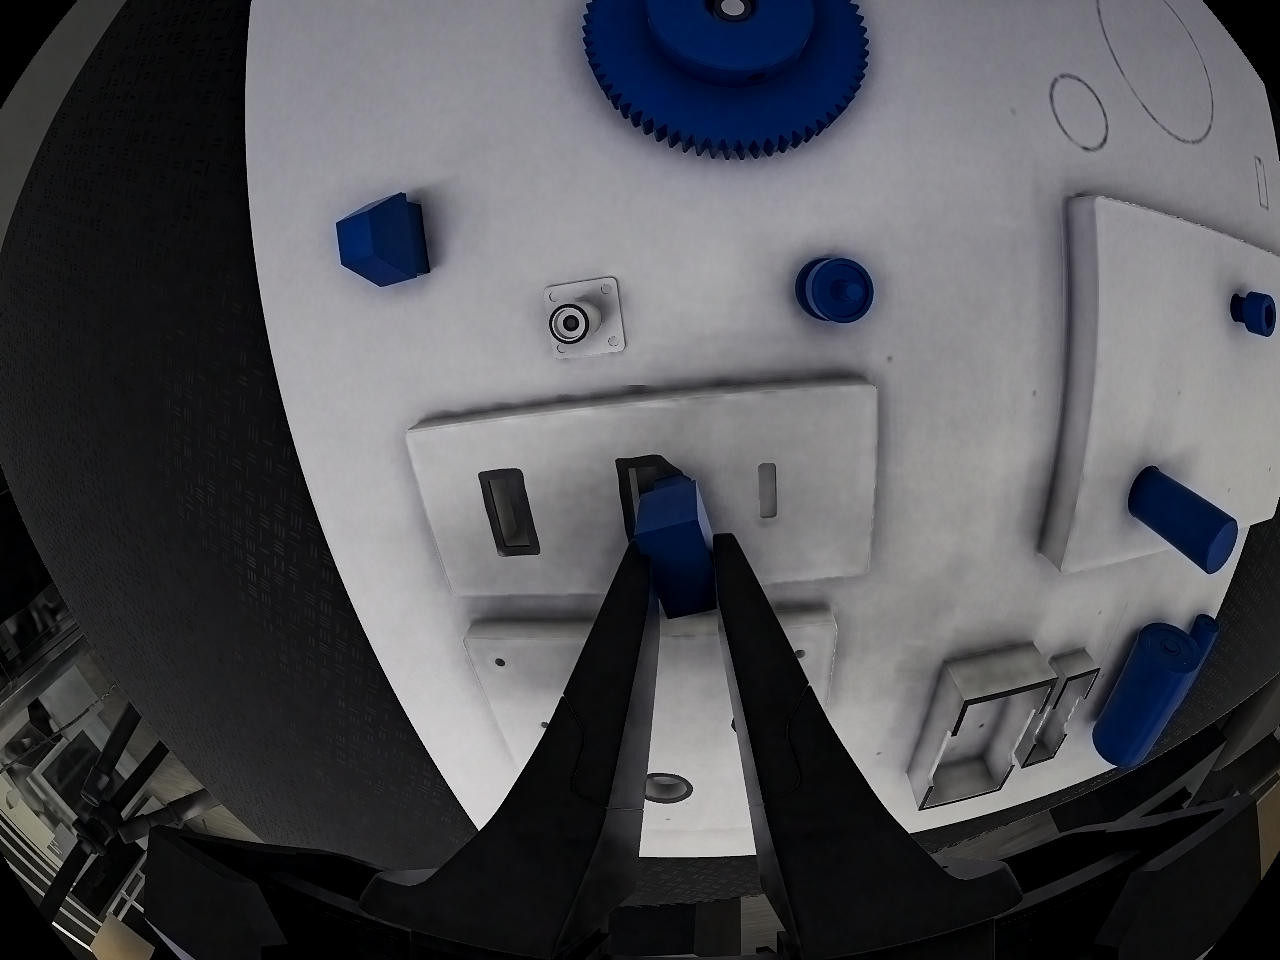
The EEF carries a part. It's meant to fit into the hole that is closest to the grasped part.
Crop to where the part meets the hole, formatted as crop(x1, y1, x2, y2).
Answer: crop(590, 400, 780, 590)
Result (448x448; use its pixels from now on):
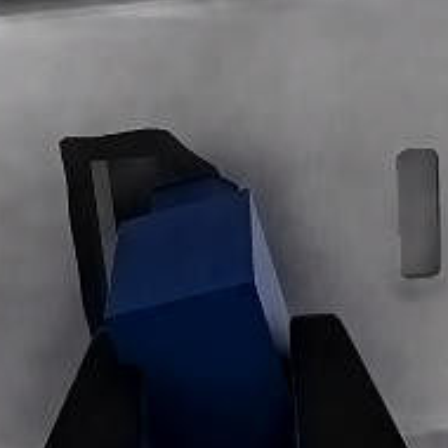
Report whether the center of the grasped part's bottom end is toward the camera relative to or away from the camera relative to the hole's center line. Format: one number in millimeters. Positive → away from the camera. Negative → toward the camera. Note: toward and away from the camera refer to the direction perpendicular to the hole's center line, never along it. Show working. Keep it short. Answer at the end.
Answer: Leading end at (217, 250), hole at (149, 242)
Gap along the axis ≈ 2.5 mm
Pushed straight in, it lands at (218, 239)
Its miss has a component of 10.8 px toward the camera
Scale that way ≈ 8.98 px/mm
Offset = 10.8 / 8.98 = 1.2 mm
So: -1.2
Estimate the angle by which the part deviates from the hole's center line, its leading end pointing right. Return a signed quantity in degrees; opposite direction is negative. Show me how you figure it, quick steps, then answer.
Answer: Leading end at (217, 250)
20 mm back along its center line: (216, 363)
If it were straight, that would be at (211, 351)
The difference has a component of 6.9 px right
At about 11.85 px/mm, that's 6.9 / 11.85 = 0.6 mm
Its rear end leans asin(0.6 / 20) = 2° that way, so its leading end points left
So: -2
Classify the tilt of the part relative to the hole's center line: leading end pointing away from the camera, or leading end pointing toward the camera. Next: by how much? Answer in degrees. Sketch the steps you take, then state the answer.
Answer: If it were straight, the part would be seen about 25° from end-on
It's seen about 29° from end-on
Its rear end leans 29 - 25 = 4° away from the camera, so its leading end points toward the camera
So: Toward, 4°
